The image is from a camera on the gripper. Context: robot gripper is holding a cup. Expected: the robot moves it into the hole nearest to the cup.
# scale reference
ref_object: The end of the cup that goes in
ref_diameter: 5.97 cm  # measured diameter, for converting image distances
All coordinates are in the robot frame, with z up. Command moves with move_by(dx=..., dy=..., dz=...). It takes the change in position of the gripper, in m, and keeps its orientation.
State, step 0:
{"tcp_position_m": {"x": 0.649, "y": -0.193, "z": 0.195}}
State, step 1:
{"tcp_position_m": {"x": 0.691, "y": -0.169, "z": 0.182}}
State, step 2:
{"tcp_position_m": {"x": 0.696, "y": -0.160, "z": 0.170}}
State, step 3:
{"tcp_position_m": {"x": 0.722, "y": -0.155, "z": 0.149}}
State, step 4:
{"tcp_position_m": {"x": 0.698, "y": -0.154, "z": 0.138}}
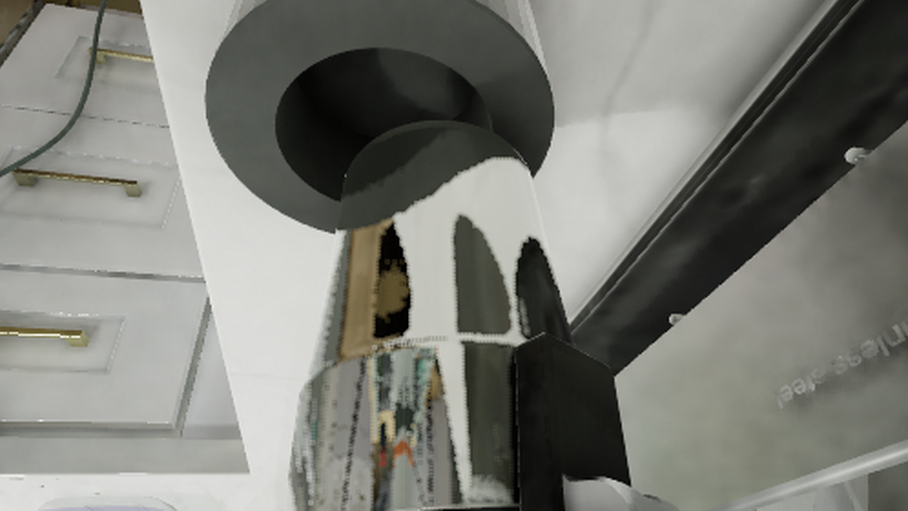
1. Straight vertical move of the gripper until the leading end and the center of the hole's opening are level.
move_by(dx=0.000, dy=0.000, dz=-0.003)
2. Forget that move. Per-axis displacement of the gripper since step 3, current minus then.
{"x": -0.024, "y": 0.001, "z": -0.011}
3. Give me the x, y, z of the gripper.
{"x": 0.698, "y": -0.154, "z": 0.138}
